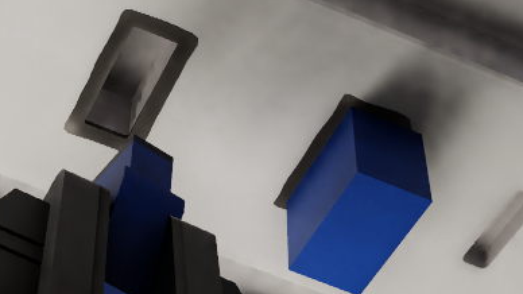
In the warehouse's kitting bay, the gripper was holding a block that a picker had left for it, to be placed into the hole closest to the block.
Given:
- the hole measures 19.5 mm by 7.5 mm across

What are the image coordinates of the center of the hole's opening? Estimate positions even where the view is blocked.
(130,84)
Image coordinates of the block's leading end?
(117,186)
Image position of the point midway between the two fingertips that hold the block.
(103,282)
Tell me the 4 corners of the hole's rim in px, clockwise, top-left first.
(133,25), (179,43), (127,140), (82,123)
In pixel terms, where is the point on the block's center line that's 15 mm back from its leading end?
(108,255)
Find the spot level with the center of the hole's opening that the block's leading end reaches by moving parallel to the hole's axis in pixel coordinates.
(126,111)
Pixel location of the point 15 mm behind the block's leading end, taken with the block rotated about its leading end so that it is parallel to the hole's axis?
(109,255)
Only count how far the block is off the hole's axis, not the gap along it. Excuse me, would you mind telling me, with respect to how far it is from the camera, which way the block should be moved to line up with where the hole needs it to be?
Nearer the camera
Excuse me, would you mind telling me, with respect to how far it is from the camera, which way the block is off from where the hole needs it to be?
Too far from the camera
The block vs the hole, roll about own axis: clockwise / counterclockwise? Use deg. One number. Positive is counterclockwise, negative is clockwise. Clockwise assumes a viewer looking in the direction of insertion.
-11
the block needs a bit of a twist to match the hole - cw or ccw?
ccw
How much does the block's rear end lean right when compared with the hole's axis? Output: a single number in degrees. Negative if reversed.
-1
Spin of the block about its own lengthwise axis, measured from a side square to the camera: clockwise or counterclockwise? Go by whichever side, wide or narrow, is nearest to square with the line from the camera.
clockwise
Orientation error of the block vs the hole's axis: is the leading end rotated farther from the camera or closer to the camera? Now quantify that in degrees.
0 degrees
